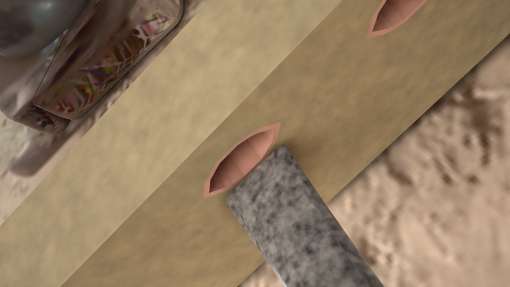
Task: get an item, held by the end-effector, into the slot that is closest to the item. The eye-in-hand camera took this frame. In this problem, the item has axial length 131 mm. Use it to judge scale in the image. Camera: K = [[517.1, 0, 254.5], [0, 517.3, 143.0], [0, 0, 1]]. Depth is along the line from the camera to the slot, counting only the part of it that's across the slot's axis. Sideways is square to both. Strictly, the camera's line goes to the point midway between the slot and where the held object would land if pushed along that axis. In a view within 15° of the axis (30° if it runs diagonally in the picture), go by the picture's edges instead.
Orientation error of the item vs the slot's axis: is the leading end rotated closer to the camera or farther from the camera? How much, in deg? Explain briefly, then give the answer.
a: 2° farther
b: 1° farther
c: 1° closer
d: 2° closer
If it were straight, the item would be seen about 57° from end-on
It's seen about 55° from end-on
Its back end leans 57 - 55 = 2° closer to the camera, so its leading end points farther from the camera
Answer: a
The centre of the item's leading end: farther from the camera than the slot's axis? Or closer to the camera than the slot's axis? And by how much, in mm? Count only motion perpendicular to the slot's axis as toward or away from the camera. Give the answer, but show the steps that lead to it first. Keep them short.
Leading end at [253, 172], slot at [241, 161]
Gap along the axis ≈ 1.8 mm
Pushed straight in, it lands at [250, 168]
Its miss has a component of 11.2 px farther from the camera
Scale that way ≈ 1.99 px/mm
Offset = 11.2 / 1.99 = 5.6 mm
Answer: 5.6 mm farther
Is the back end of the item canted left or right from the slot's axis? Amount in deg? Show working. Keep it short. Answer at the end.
Leading end at [253, 172]
30 mm back along its center line: [310, 254]
If it were straight, that would be at [313, 254]
The difference has a component of 2.2 px left
At about 4.02 px/mm, that's 2.2 / 4.02 = 0.5 mm
Its back end leans asin(0.5 / 30) = 1° that way, so its leading end points right
Answer: 1° left
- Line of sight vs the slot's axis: 55°
